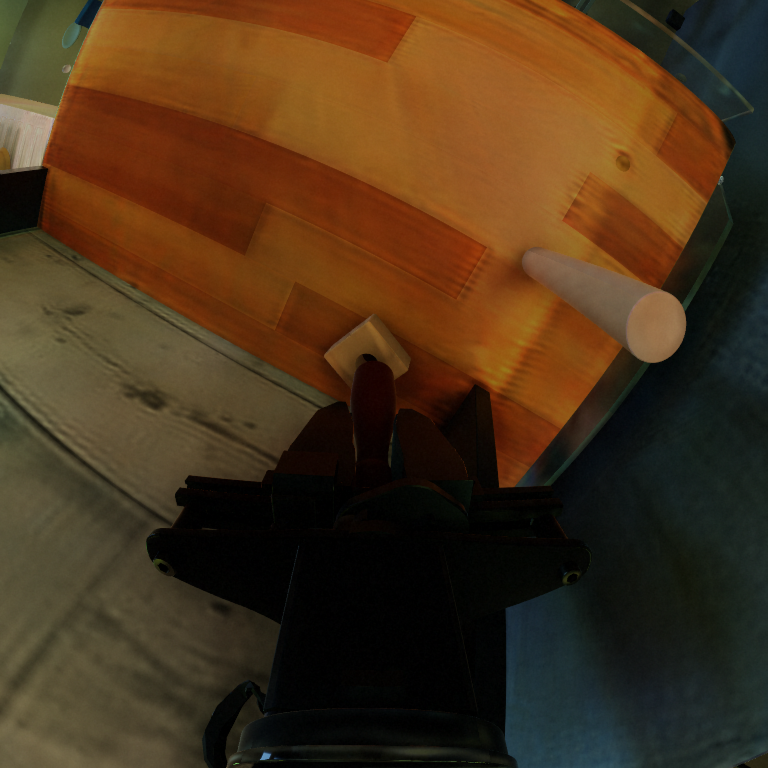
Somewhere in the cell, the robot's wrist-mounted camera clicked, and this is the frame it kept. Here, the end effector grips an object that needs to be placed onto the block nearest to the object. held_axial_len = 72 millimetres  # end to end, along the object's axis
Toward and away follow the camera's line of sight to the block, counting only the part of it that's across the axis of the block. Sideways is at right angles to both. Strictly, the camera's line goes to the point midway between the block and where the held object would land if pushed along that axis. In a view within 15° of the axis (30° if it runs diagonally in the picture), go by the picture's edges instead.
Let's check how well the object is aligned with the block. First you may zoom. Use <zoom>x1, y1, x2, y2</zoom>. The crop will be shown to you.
<zoom>290, 230, 540, 480</zoom>
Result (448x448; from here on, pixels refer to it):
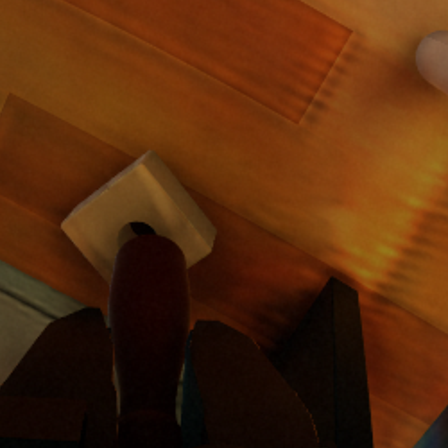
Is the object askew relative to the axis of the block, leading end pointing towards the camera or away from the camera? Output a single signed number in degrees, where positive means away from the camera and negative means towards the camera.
-7
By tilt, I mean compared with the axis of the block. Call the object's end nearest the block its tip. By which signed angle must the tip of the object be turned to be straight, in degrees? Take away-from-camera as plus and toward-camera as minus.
+7°
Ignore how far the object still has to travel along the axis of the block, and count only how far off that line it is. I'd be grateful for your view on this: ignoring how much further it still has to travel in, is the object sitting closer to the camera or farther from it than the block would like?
closer
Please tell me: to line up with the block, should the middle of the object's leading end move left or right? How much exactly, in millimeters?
Left, 6.4 mm
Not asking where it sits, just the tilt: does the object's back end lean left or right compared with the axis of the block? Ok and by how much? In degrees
Right, 13 deg
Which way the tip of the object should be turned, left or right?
It should be turned to the right.
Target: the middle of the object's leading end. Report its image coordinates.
[150, 263]
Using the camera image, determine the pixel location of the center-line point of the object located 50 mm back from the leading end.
[147, 416]
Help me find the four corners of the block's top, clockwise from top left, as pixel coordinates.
[58, 225], [141, 162], [213, 252], [128, 309]
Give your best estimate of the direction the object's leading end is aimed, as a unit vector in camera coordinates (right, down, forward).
[-0.01, -0.59, 0.81]
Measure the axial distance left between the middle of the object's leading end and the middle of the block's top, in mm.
16.2 mm
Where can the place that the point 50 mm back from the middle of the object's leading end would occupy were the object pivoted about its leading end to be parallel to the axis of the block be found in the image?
[102, 369]
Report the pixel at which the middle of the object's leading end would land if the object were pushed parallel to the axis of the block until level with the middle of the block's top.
[161, 239]
